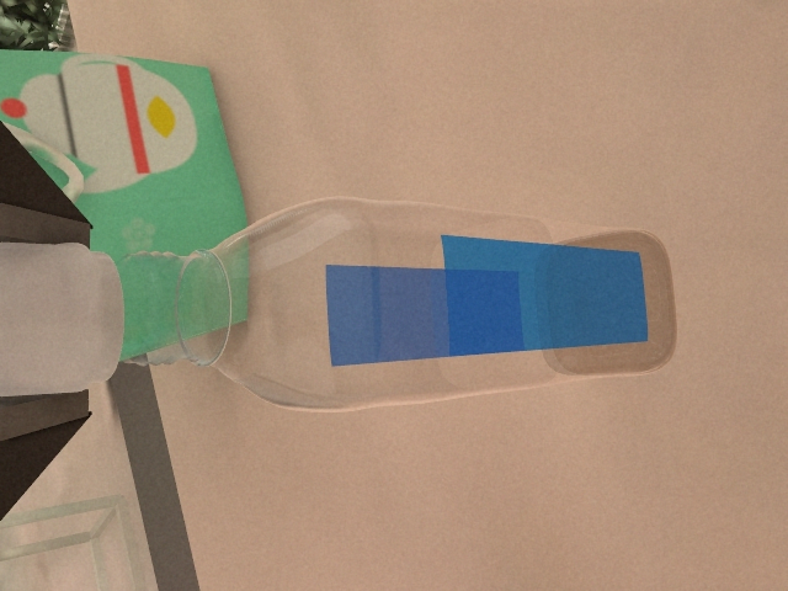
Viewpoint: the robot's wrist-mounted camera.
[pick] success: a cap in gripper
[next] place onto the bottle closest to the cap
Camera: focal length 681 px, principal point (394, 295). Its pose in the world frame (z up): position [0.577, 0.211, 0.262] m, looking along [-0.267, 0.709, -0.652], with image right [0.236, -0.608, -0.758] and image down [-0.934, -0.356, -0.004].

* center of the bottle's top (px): (135, 308)
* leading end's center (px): (102, 316)
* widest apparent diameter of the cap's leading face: 130 px
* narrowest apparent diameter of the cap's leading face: 42 px
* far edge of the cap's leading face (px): (82, 316)
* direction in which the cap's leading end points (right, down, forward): [0.76, 0.00, 0.65]
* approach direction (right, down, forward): [0.76, 0.00, 0.65]
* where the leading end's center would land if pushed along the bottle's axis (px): (136, 316)
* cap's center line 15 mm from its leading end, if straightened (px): (28, 317)
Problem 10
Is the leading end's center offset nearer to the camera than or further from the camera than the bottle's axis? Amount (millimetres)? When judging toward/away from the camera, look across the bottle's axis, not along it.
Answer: nearer, 0.4 mm
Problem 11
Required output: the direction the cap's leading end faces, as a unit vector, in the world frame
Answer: [0.00, 0.00, -1.00]
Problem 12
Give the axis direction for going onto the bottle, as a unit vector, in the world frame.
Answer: [0.00, 0.00, -1.00]
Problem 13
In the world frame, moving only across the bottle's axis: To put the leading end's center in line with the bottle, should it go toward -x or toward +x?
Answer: +x
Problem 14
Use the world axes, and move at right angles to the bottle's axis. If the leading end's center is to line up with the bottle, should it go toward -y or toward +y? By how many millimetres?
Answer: +y, 1.0 mm
